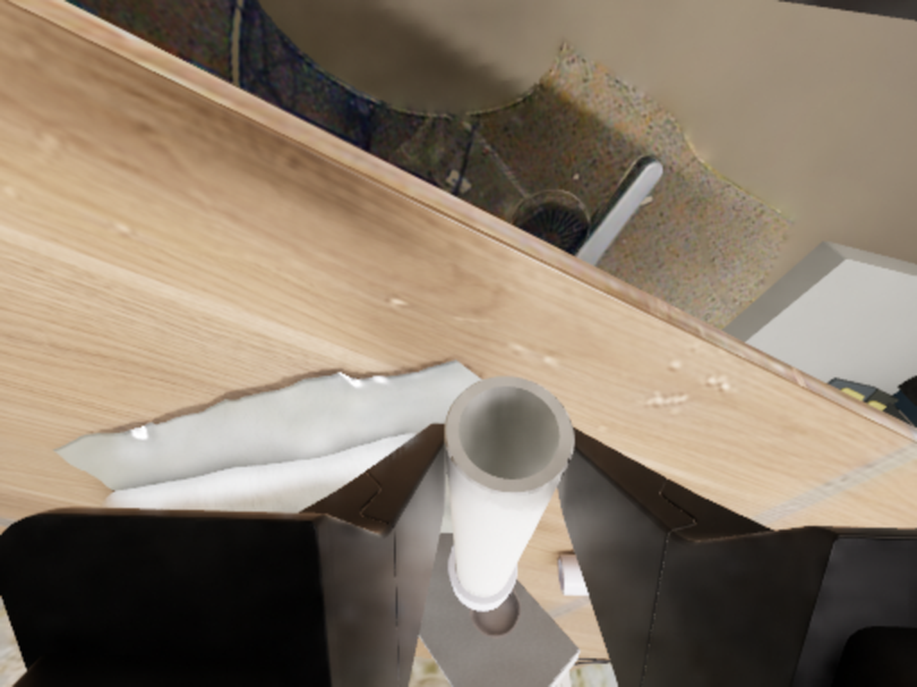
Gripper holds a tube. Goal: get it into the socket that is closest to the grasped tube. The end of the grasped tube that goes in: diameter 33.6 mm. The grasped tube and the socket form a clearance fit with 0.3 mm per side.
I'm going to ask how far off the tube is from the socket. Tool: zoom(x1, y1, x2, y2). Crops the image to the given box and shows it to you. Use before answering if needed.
zoom(260, 307, 640, 687)
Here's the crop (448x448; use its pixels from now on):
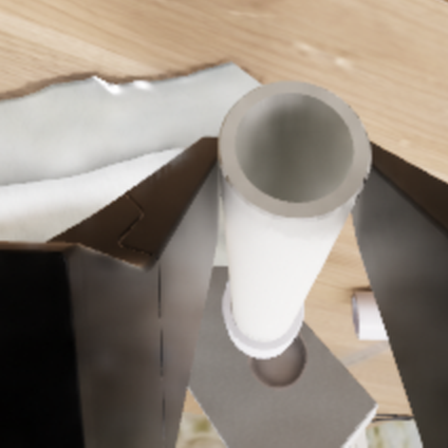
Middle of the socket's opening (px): x=277, y=354
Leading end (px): x=261, y=315
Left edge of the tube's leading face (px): x=225, y=321
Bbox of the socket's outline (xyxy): [249, 323, 305, 387]
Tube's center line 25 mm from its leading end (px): x=263, y=305
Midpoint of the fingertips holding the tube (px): x=277, y=161
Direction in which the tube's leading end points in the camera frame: [0.02, 0.60, 0.80]
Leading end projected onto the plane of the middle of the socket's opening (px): x=272, y=377
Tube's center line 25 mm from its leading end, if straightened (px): x=257, y=293
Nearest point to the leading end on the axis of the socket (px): x=268, y=287

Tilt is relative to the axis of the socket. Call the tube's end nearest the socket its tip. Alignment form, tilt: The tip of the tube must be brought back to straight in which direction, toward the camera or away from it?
The tip must be brought back 12° toward the camera.

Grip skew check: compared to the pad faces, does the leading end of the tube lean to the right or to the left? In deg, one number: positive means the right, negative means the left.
1

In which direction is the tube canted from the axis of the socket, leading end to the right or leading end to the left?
Left

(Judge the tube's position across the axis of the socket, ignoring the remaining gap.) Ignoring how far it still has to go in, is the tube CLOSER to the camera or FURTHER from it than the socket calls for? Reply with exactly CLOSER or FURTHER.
CLOSER

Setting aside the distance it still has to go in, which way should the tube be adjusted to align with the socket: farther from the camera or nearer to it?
Farther
